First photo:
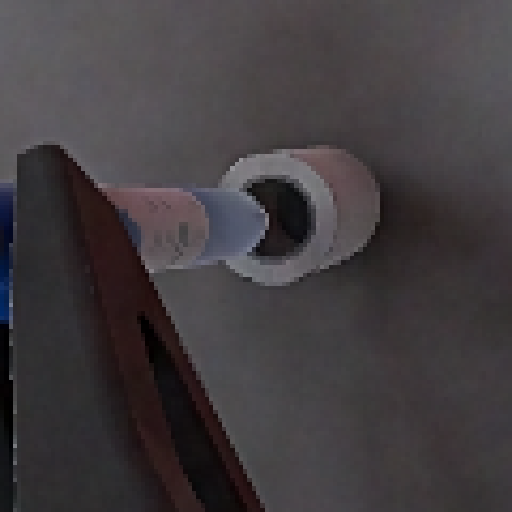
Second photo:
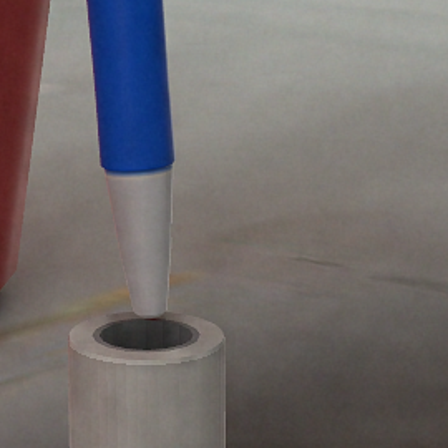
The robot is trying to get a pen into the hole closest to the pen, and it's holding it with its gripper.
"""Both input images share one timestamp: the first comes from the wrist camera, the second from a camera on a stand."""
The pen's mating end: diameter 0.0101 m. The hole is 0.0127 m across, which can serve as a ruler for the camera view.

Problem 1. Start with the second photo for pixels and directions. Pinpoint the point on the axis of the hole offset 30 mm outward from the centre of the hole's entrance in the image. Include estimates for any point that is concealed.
(143, 123)
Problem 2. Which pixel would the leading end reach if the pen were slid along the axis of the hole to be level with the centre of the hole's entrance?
(150, 339)
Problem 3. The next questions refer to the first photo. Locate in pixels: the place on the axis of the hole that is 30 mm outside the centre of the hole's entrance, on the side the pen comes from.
(221, 232)
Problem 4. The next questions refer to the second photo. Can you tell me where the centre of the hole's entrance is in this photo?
(146, 334)
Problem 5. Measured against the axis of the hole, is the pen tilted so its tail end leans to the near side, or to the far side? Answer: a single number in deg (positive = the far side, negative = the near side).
4.2
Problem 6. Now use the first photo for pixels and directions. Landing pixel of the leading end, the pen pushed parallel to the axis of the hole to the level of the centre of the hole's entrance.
(260, 219)
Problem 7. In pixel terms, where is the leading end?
(255, 221)
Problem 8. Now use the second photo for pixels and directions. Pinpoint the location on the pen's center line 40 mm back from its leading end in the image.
(127, 27)
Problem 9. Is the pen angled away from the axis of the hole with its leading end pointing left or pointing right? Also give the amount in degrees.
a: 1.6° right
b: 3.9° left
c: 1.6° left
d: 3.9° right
d
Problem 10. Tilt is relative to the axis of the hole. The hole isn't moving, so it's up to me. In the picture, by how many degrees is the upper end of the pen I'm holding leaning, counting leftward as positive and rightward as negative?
3.9°
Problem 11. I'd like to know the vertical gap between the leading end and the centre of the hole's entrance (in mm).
3.3 mm
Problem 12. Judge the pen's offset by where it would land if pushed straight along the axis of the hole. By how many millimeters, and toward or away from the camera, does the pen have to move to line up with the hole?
1.9 mm away from the camera.
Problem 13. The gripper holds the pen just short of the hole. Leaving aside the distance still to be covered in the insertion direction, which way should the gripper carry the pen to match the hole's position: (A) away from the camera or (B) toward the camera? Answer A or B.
A
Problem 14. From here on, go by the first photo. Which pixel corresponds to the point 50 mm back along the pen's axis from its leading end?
(188, 227)
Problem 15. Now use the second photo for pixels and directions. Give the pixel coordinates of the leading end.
(150, 316)
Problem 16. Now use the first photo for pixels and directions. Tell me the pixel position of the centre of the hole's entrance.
(272, 218)
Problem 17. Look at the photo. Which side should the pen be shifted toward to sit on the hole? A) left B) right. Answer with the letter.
B
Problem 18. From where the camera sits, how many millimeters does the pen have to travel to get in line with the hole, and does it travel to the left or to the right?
2.0 mm, to the right
